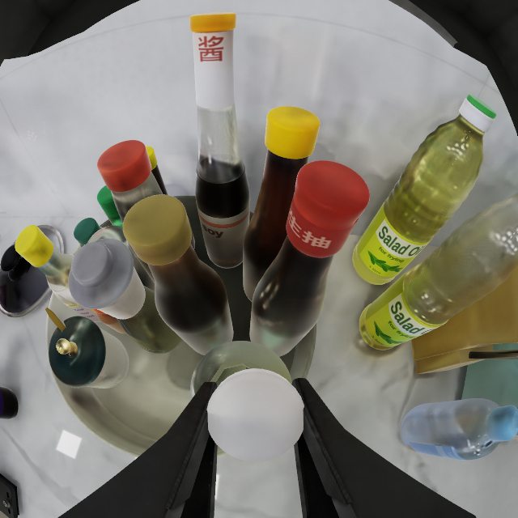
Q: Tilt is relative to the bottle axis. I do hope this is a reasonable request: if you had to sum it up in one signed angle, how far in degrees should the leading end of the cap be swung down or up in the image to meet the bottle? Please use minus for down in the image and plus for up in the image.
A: -11.3°

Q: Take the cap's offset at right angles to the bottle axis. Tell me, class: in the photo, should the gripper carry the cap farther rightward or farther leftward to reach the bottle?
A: It should carry it farther leftward.

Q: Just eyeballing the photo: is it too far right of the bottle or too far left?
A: It's too far right.

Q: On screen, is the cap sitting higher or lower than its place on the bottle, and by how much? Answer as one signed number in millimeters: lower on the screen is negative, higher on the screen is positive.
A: -8.6 mm
